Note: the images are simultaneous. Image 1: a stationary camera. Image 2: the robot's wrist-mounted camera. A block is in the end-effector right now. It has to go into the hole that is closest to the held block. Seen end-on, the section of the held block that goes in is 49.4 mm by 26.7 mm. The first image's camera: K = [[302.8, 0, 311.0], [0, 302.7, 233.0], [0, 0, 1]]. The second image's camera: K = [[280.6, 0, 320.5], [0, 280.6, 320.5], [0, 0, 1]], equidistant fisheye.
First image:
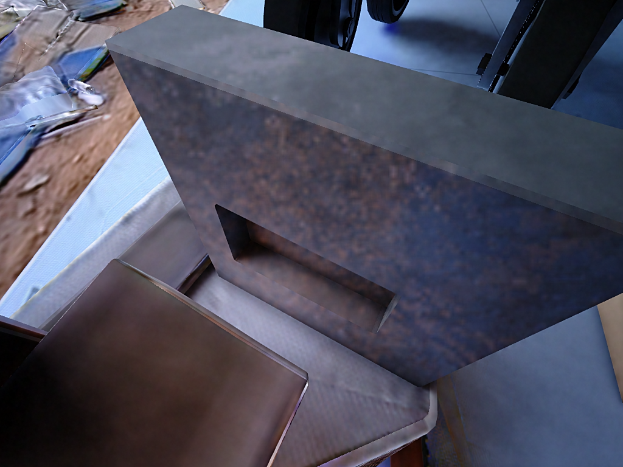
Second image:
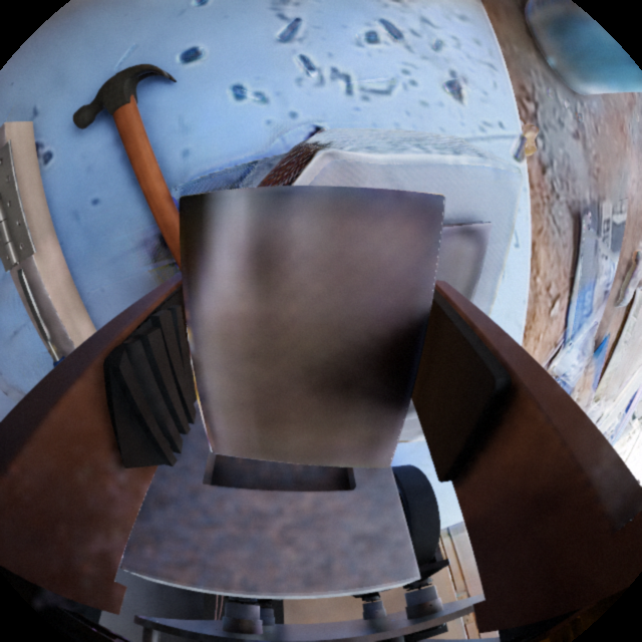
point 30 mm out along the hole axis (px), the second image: (274, 403)
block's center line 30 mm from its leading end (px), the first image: (138, 449)
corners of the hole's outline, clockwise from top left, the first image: (213, 202), (403, 294), (375, 334), (234, 260)
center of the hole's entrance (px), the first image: (300, 273)
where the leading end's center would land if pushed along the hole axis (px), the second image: (301, 472)
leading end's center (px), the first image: (222, 317)
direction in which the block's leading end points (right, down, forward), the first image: [0.47, -0.81, 0.34]
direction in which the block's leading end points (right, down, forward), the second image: [-0.05, 0.94, 0.33]

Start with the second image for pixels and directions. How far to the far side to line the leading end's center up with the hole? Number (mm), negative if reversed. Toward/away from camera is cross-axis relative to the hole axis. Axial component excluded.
7.7

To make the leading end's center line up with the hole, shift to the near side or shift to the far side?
far side
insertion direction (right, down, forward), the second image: [-0.07, 0.86, 0.50]
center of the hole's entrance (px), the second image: (278, 455)

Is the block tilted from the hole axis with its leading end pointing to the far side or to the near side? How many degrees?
near side, 11.2°

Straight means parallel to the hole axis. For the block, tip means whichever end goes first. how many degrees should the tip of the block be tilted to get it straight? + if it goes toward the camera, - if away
-11.2°
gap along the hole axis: 22.9 mm
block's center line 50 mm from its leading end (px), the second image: (308, 265)
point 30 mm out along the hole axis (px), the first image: (238, 370)
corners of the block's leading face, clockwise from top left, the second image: (234, 405), (375, 412), (391, 469), (212, 460)
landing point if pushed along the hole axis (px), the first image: (273, 247)

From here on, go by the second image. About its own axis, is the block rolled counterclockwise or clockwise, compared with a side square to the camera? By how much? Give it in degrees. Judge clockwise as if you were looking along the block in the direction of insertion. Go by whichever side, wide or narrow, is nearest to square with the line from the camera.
clockwise, 1.9°
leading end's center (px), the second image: (303, 437)

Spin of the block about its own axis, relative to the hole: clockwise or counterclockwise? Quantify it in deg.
clockwise, 5.0°

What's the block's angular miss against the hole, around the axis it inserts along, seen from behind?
5.0 degrees clockwise

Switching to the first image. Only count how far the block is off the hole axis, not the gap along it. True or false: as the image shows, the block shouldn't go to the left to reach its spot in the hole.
True

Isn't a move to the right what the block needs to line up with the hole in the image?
Yes
